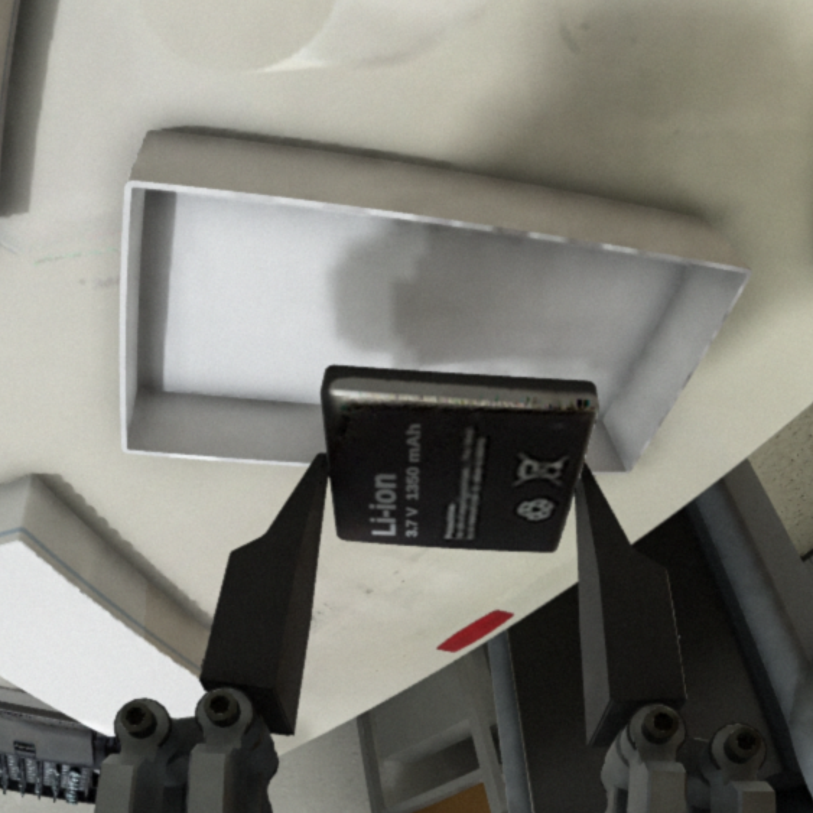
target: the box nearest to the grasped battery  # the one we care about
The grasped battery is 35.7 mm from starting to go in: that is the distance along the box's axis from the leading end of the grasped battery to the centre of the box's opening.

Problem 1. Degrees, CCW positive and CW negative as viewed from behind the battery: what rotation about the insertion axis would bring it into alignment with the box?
-13°

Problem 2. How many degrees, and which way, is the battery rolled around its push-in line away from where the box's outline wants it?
13° counterclockwise.

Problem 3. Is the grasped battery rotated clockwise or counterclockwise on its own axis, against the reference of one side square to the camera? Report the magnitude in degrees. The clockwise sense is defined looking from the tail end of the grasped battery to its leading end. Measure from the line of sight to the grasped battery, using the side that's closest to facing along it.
clockwise, 2 degrees

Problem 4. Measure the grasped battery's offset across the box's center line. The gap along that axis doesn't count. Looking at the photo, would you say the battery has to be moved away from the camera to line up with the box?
Yes

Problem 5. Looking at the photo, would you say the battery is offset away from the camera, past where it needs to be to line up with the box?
No
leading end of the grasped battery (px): [454, 457]
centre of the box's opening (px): [437, 364]
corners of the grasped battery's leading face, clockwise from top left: [324, 362], [599, 379], [555, 528], [338, 515]
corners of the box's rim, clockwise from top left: [127, 182], [748, 273], [628, 472], [126, 450]
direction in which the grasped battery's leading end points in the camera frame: [0.04, -0.64, 0.77]
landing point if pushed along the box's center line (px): [425, 349]
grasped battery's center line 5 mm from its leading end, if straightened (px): [459, 474]
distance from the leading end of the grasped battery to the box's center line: 6 mm
